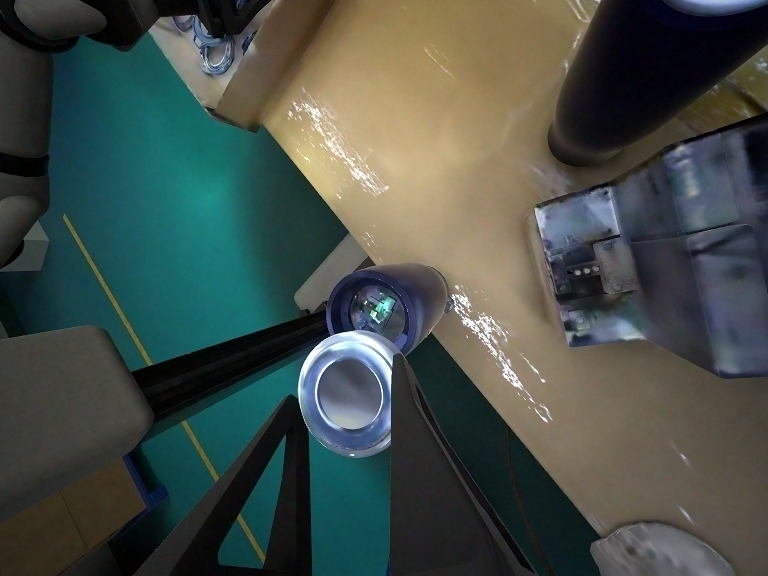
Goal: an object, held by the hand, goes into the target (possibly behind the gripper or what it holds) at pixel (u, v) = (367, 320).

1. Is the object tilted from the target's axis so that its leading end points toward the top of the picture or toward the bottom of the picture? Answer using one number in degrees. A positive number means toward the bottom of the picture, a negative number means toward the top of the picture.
12
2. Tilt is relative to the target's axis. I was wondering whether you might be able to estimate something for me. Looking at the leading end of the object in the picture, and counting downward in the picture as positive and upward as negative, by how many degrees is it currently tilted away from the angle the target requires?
+12°
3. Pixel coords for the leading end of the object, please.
(359, 385)
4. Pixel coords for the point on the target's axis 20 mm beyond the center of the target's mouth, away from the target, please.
(354, 327)
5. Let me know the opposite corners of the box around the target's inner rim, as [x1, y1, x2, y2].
[331, 277, 409, 361]
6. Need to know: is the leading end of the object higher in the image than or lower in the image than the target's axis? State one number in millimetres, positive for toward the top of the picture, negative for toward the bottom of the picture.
-24.9
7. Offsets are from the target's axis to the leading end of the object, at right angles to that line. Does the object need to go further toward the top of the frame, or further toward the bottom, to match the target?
Further toward the top
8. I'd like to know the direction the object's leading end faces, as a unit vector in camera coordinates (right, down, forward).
[0.26, 0.10, 0.96]
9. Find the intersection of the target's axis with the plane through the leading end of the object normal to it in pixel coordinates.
(333, 338)
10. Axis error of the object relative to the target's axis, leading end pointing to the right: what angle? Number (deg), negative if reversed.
-6
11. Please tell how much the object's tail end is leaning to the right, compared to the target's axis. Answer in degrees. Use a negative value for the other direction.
6
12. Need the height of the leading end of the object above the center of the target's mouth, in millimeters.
43.3 mm
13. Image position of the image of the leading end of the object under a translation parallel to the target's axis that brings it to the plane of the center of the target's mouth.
(388, 356)
